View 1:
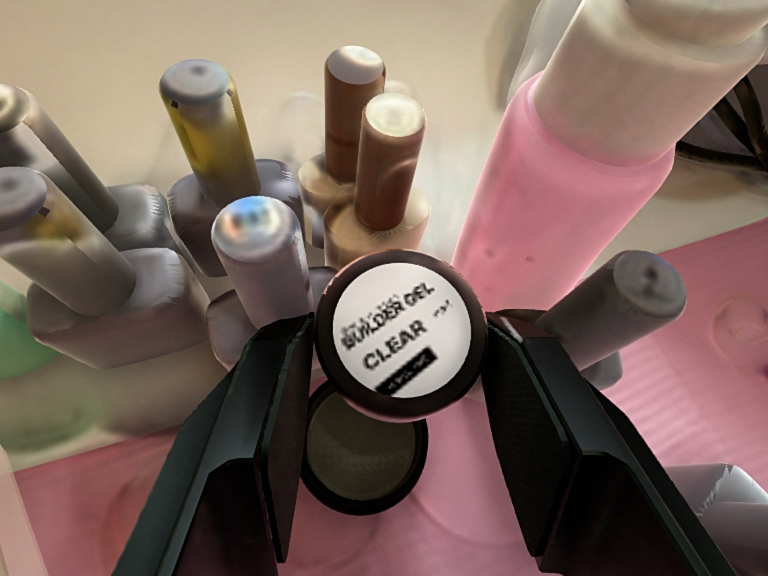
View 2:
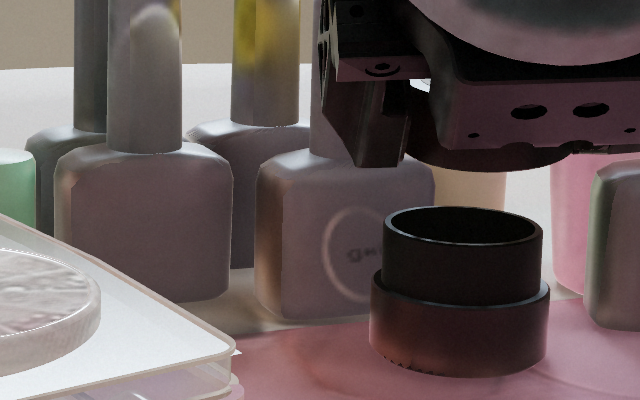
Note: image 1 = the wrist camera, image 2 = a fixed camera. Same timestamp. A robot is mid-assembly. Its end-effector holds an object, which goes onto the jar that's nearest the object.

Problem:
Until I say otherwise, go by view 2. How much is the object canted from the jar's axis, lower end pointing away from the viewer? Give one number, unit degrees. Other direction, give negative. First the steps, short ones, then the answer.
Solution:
Lower end at (486, 145)
10 mm back along its center line: (487, 100)
If it were straight, that would be at (489, 99)
The difference has a component of 0.9 px toward the viewer
At about 0.85 px/mm, that's 0.9 / 0.85 = 1.1 mm
Its rear end leans asin(1.1 / 10) = 6° that way, so its lower end points away from the viewer
=> 6

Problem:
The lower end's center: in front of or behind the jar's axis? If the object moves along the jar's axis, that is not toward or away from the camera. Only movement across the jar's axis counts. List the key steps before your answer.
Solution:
Lower end at (486, 145), jar at (463, 224)
Gap along the axis ≈ 12.3 mm
Pushed straight on, it lands at (483, 201)
Its miss has a component of 24.0 px away from the viewer
Scale that way ≈ 1.17 px/mm
Offset = 24.0 / 1.17 = 20.5 mm
=> behind

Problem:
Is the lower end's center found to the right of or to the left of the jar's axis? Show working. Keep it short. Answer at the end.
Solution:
Lower end at (486, 145), jar at (463, 224)
Gap along the axis ≈ 12.3 mm
Pushed straight on, it lands at (483, 201)
Its miss has a component of 19.0 px to the right
Scale that way ≈ 4.77 px/mm
Offset = 19.0 / 4.77 = 4.0 mm
=> right

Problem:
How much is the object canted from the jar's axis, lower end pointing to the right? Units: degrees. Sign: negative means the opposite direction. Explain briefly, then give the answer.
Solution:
Lower end at (486, 145)
10 mm back along its center line: (487, 100)
If it were straight, that would be at (489, 99)
The difference has a component of 2.1 px to the left
At about 4.72 px/mm, that's 2.1 / 4.72 = 0.4 mm
Its rear end leans asin(0.4 / 10) = 2° that way, so its lower end points to the right
=> 2

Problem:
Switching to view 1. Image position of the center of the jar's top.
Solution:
(363, 433)

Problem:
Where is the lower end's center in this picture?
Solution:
(397, 342)

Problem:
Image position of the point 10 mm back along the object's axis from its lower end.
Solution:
(400, 333)

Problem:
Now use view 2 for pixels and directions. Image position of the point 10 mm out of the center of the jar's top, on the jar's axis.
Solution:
(465, 176)

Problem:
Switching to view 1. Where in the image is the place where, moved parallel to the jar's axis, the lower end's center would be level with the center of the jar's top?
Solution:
(391, 356)

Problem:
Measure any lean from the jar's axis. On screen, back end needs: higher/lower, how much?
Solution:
Higher, 6°

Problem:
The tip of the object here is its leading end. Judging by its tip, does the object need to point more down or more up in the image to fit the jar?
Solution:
down
